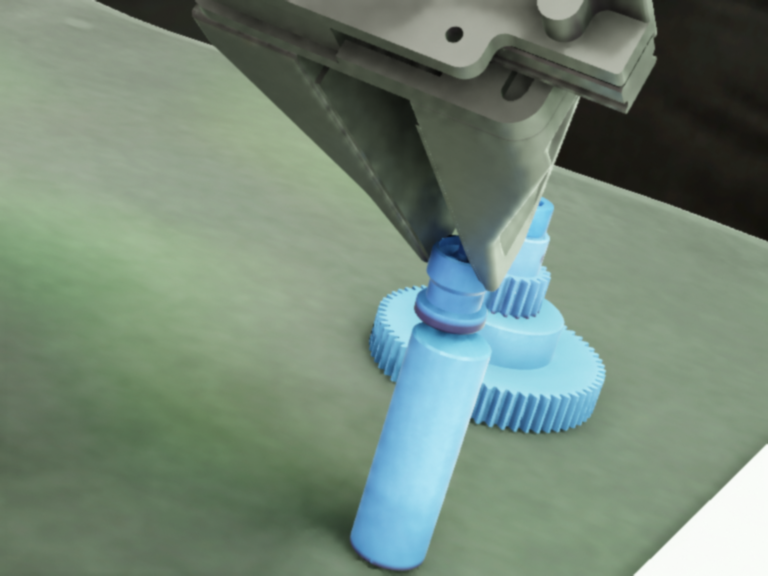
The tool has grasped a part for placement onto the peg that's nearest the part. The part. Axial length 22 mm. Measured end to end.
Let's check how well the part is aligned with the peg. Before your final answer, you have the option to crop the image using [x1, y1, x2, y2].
[350, 220, 520, 390]
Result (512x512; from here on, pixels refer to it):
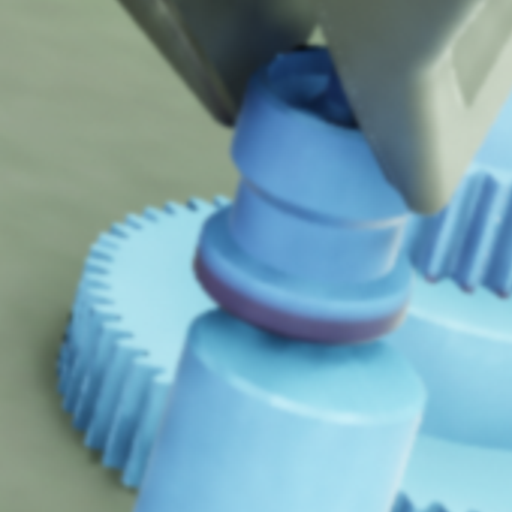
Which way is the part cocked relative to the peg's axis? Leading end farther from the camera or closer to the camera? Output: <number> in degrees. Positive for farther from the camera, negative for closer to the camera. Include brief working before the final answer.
Leading end at (297, 293)
10 mm back along its center line: (333, 158)
If it were straight, that would be at (340, 156)
The difference has a component of 3.6 px closer to the camera
At about 5.49 px/mm, that's 3.6 / 5.49 = 0.7 mm
Its upper end leans asin(0.7 / 10) = 4° that way, so its leading end points farther from the camera
Answer: 4
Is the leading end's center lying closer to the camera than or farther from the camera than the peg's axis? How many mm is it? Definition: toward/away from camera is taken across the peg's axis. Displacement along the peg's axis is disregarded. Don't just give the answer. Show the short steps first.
Leading end at (297, 293), peg at (309, 357)
Gap along the axis ≈ 1.5 mm
Pushed straight on, it lands at (291, 313)
Its miss has a component of 35.7 px farther from the camera
Scale that way ≈ 6.02 px/mm
Offset = 35.7 / 6.02 = 5.9 mm
Answer: 5.9 mm farther
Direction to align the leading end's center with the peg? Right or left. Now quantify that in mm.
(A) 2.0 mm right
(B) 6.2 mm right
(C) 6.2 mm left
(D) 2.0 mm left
A
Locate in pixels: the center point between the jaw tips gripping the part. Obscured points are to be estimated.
(366, 87)
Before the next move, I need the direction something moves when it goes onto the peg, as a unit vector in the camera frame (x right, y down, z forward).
[-0.26, 0.89, 0.38]
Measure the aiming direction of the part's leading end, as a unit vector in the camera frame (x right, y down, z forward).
[-0.21, 0.88, 0.43]
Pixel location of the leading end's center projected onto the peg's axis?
(316, 336)
